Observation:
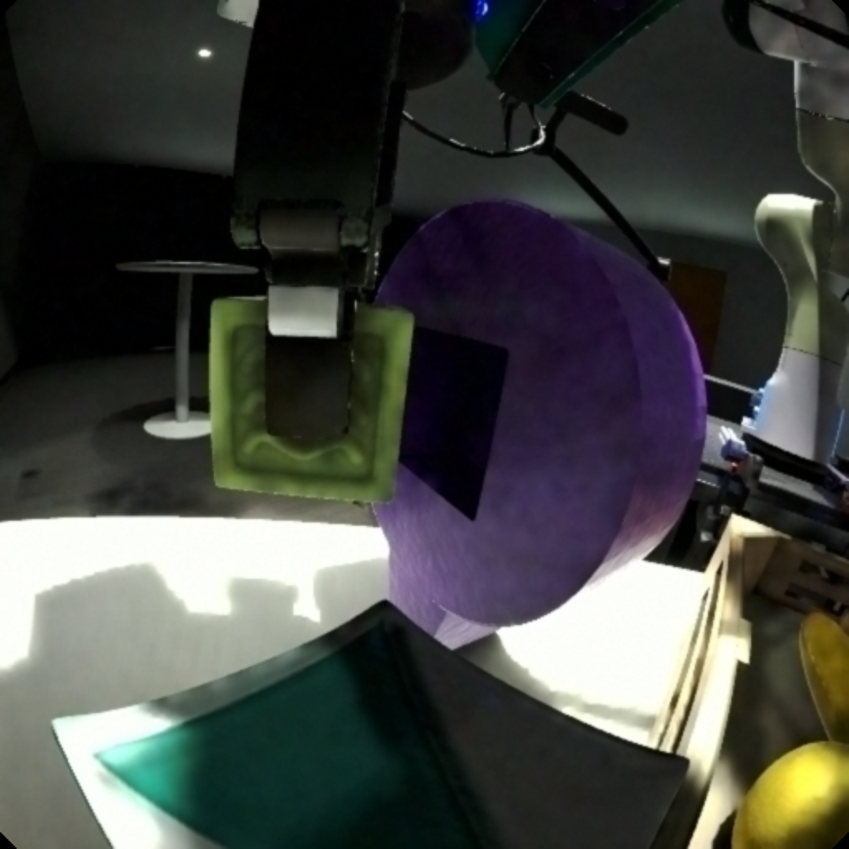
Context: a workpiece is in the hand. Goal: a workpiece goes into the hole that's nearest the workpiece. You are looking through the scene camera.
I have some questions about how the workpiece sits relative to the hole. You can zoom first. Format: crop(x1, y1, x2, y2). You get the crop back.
crop(180, 220, 600, 640)
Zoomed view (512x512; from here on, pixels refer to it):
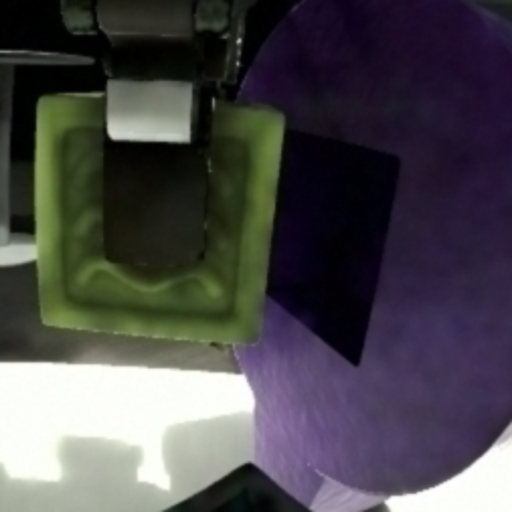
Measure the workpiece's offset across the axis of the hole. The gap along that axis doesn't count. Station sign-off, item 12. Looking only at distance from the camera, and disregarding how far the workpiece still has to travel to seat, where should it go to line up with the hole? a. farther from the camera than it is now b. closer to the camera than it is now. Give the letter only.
b
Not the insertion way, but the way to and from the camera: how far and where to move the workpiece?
2.2 mm closer to the camera
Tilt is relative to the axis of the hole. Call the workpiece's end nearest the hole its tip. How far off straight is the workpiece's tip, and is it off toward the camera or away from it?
25°, toward the camera
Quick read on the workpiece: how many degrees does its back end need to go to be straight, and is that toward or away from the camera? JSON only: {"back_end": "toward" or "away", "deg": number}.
{"back_end": "toward", "deg": 25}
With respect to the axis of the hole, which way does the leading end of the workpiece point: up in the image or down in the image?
Down
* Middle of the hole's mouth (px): (317, 236)
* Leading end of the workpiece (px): (266, 209)
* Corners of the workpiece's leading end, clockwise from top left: (272, 105), (287, 111), (260, 348), (254, 268)
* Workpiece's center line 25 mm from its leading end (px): (173, 200)
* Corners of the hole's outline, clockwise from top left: (282, 127), (401, 156), (358, 369), (260, 289)
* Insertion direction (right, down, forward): [0.84, -0.04, 0.54]
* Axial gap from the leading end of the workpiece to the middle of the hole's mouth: 14.8 mm
